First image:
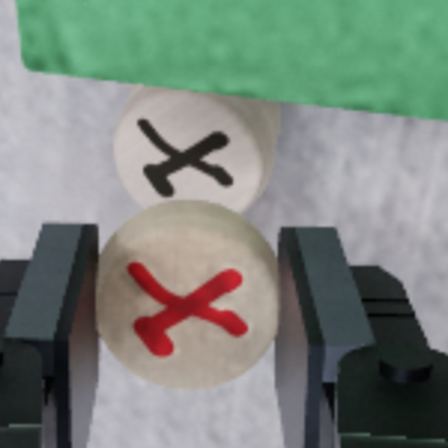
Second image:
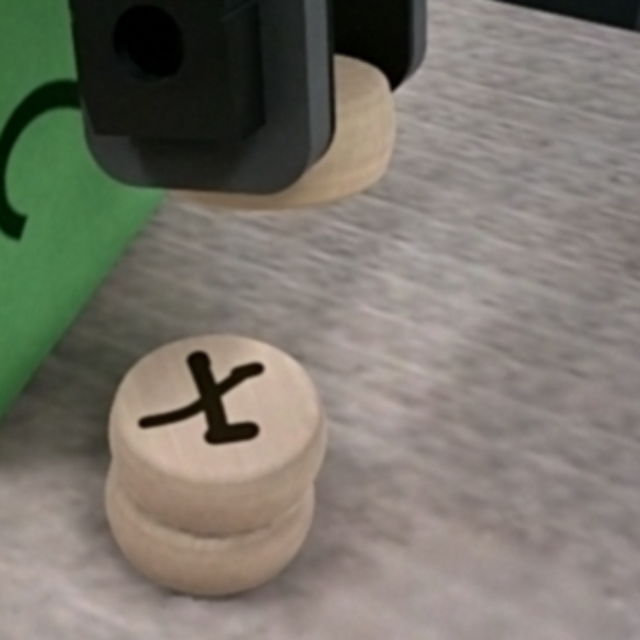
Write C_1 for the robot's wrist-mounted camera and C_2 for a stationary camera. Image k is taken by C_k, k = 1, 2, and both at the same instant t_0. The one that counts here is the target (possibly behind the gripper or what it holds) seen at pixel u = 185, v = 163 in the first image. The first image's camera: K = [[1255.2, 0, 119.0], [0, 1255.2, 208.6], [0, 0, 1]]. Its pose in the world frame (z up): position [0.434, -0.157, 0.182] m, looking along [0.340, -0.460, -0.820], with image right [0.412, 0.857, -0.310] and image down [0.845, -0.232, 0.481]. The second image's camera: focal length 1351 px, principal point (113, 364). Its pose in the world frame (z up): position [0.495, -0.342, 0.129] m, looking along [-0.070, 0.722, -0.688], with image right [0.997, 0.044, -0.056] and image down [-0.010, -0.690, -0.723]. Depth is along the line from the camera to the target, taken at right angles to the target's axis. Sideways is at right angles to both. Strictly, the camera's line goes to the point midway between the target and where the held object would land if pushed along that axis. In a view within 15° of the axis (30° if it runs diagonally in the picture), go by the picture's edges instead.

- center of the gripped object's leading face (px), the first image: (187, 278)
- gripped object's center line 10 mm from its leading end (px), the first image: (187, 312)
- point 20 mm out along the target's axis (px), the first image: (146, 229)
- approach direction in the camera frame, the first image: [0.31, -0.48, 0.82]
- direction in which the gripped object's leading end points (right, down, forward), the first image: [0.06, -0.37, 0.93]
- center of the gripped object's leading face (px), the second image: (269, 175)
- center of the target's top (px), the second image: (217, 399)
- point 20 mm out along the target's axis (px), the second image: (216, 262)
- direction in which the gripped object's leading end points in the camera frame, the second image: [0.07, 0.89, 0.45]
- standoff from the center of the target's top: 26.5 mm
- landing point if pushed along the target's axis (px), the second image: (264, 362)
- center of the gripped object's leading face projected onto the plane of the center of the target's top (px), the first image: (234, 185)
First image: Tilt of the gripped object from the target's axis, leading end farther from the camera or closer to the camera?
farther
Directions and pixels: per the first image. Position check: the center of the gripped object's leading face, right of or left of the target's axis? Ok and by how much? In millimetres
right, 8.1 mm
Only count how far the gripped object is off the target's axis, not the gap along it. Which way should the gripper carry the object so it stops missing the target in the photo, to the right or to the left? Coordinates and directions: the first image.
It should carry it to the left.
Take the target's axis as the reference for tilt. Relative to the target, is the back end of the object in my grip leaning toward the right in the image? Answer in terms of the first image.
Yes
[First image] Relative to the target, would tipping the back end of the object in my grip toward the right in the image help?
No
